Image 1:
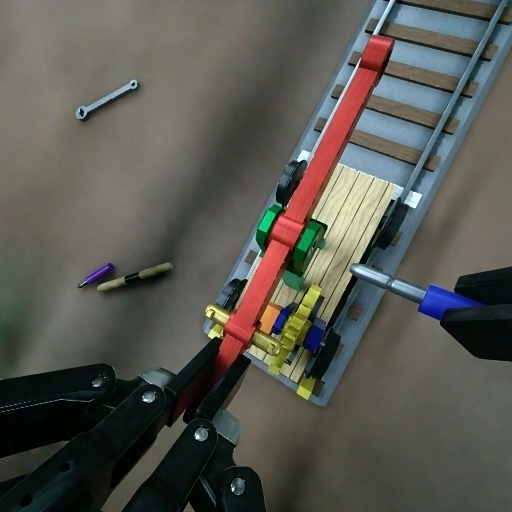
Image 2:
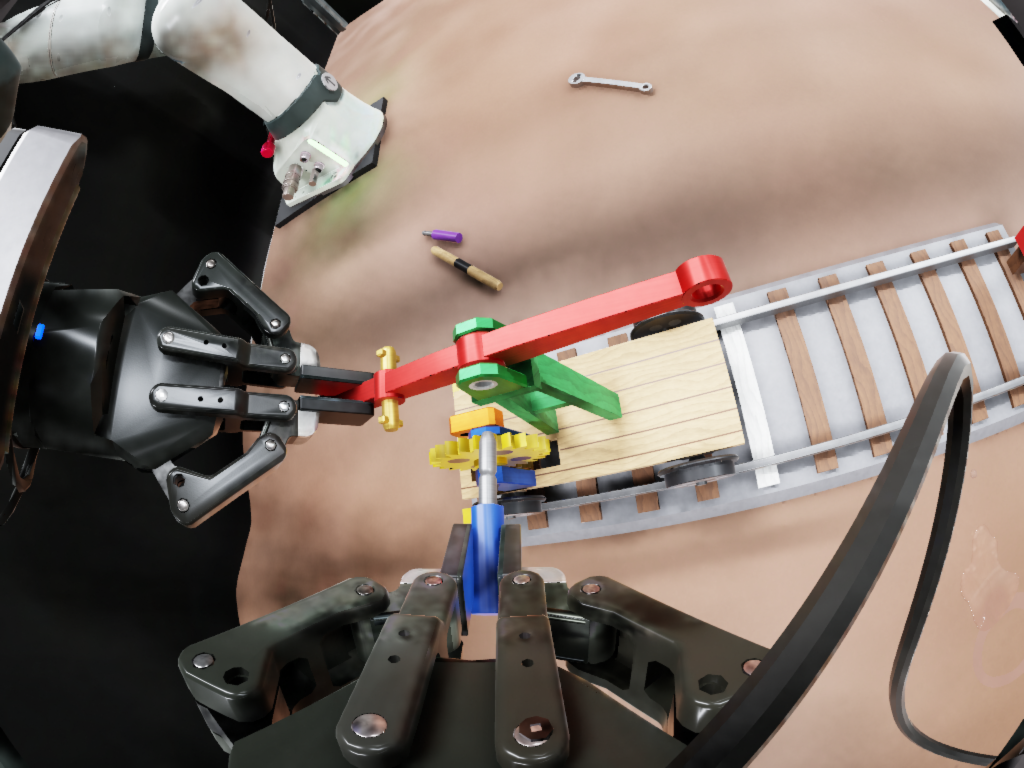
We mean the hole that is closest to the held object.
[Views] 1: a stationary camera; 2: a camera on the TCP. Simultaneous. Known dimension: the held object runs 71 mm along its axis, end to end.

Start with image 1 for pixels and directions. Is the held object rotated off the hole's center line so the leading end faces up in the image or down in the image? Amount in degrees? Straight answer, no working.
Down, 3°

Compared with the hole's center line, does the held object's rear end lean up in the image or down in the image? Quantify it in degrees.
Up, 3°

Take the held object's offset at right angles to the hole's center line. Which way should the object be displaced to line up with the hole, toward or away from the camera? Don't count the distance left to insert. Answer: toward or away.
toward

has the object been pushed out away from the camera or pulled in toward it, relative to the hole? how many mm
pushed out away from the camera, 1 mm

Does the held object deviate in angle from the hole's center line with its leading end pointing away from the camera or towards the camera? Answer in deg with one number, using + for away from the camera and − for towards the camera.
14
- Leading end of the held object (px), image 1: [351, 267]
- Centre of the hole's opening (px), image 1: [313, 246]
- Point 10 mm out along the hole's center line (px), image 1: [332, 255]
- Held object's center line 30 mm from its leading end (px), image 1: [420, 295]
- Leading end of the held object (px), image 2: [487, 433]
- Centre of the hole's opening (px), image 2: [483, 385]
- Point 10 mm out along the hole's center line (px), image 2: [485, 408]
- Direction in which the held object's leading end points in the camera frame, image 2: [-0.02, -0.84, 0.54]
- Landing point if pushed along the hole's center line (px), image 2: [482, 386]
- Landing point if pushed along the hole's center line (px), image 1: [312, 248]

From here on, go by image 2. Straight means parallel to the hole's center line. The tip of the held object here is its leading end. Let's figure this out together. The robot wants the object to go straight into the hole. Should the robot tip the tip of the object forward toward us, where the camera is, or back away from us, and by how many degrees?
Forward toward us, 13 degrees.

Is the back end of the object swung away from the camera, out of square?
No
